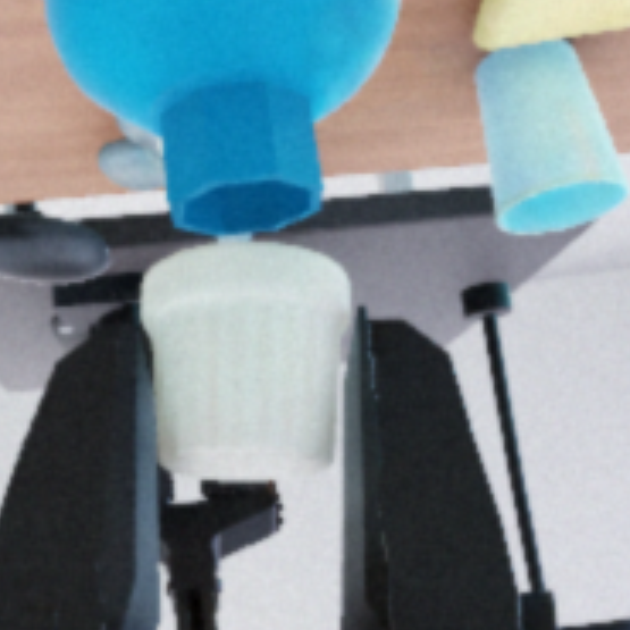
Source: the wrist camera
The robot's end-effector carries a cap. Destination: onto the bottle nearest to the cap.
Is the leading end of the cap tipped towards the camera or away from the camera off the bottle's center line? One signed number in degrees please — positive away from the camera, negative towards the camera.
6
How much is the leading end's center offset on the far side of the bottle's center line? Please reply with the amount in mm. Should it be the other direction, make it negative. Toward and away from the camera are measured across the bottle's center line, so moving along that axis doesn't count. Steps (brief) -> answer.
Leading end at [245, 281], bottle at [246, 208]
Gap along the axis ≈ 8.8 mm
Pushed straight on, it lands at [237, 216]
Its miss has a component of 7.4 px away from the camera
Scale that way ≈ 2.8 px/mm
Offset = 7.4 / 2.8 = 2.6 mm
Final answer: 2.6
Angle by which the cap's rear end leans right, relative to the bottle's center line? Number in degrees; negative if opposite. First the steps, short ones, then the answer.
Leading end at [245, 281]
20 mm back along its center line: [246, 438]
If it were straight, that would be at [264, 439]
The difference has a component of 17.1 px left
At about 8.43 px/mm, that's 17.1 / 8.43 = 2.0 mm
Its rear end leans asin(2.0 / 20) = 6° that way, so its leading end points right
Final answer: -6
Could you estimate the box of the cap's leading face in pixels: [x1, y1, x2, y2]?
[142, 238, 348, 316]
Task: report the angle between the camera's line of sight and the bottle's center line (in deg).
69°
